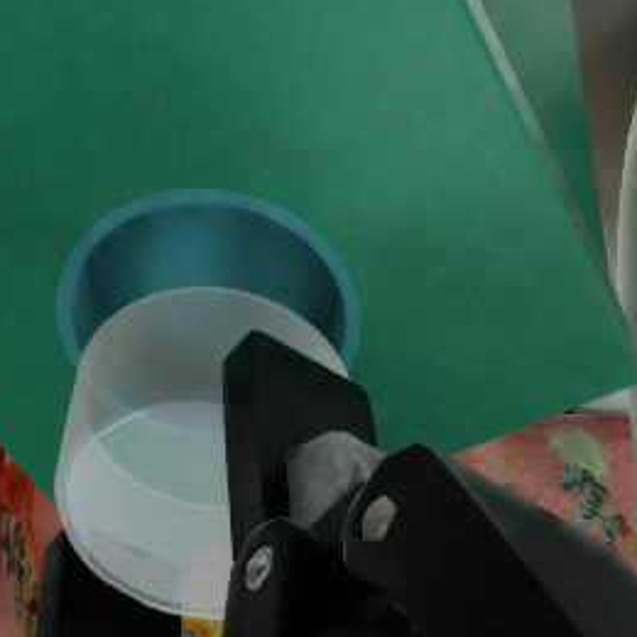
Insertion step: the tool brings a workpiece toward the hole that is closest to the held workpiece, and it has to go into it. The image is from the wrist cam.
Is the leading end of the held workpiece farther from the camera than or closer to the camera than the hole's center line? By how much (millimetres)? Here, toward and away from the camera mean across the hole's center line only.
farther, 4.6 mm

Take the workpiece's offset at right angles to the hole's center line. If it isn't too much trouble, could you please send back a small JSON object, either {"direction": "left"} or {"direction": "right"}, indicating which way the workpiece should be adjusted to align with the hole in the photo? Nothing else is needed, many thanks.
{"direction": "left"}

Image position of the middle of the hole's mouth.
(208, 324)

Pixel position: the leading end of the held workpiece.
(214, 405)

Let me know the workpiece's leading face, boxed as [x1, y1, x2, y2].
[76, 285, 354, 509]

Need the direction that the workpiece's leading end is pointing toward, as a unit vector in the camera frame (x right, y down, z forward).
[0.06, -0.58, 0.81]

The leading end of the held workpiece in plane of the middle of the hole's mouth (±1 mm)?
no

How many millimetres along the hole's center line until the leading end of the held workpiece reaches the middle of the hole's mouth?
15.5 mm

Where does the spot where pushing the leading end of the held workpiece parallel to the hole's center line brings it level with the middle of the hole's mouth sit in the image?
(220, 348)

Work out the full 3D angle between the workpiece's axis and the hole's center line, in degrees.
1.8°
